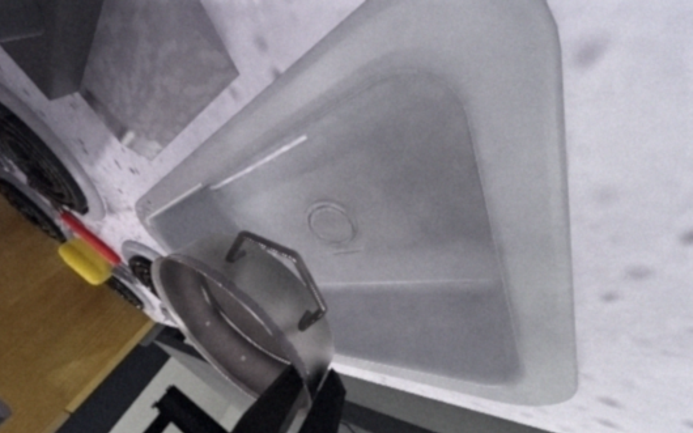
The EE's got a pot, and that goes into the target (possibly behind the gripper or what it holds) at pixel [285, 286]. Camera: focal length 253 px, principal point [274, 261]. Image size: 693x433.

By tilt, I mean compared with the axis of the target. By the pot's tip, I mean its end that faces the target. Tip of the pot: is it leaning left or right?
Right.
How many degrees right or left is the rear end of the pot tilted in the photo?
9° left.
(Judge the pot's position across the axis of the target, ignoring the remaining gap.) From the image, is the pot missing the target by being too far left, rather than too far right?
Yes
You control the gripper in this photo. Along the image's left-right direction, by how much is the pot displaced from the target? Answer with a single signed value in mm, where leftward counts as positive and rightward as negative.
+7.8 mm
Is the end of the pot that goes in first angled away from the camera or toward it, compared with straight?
away
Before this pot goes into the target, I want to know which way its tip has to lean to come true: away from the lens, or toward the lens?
Toward the lens
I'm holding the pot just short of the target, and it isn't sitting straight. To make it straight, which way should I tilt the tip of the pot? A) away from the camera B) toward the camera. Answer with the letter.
B
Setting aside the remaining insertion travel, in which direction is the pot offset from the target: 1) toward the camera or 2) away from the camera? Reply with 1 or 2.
1
